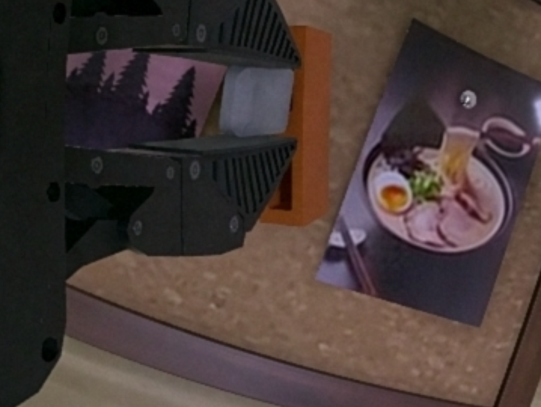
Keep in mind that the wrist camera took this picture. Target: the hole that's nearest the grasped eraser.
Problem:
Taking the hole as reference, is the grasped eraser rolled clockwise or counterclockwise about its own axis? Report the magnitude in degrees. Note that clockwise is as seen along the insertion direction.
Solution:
Clockwise, 8 degrees
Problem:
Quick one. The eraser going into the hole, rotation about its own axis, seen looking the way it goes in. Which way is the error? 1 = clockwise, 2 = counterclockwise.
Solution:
1
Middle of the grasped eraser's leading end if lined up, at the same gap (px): x=280, y=77
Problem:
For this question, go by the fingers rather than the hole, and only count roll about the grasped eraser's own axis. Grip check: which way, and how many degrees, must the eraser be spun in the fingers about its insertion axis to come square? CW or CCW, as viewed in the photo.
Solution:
CCW 7°
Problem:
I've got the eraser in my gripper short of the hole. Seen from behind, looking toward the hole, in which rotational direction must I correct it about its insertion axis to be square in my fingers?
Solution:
Counter-clockwise
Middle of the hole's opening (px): x=280, y=77
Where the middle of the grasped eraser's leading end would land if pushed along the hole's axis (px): x=281, y=99
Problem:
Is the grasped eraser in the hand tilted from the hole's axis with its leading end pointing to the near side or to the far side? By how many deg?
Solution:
Far side, 1 degree
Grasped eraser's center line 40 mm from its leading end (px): x=235, y=101
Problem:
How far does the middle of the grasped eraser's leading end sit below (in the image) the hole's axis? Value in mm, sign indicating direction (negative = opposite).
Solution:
9
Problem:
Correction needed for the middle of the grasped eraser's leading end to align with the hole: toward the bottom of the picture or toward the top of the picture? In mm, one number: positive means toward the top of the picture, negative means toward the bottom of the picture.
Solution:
9
